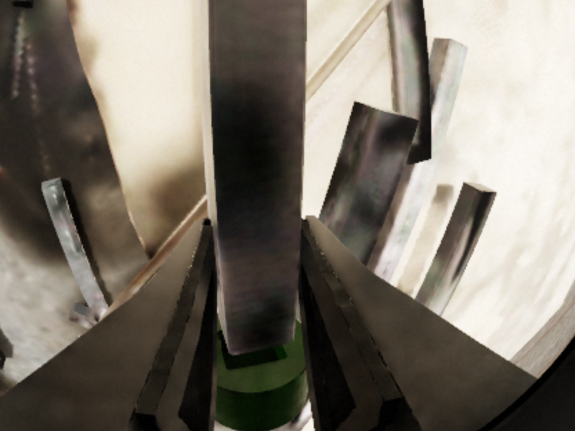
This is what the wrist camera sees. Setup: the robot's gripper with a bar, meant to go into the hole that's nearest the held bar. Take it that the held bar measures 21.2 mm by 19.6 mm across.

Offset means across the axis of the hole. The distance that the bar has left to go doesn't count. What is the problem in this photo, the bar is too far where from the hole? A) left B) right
B
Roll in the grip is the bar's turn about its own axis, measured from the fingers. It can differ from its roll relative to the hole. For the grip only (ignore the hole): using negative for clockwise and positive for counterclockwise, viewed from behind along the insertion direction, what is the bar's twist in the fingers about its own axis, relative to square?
14°
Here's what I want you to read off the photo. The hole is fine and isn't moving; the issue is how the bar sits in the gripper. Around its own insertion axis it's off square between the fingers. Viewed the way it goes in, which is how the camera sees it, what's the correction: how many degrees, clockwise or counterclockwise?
14 degrees clockwise
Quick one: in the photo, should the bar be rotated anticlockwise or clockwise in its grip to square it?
It should be rotated clockwise in its grip.
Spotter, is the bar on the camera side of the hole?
Yes
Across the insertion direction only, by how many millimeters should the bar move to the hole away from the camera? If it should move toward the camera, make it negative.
+4.7 mm
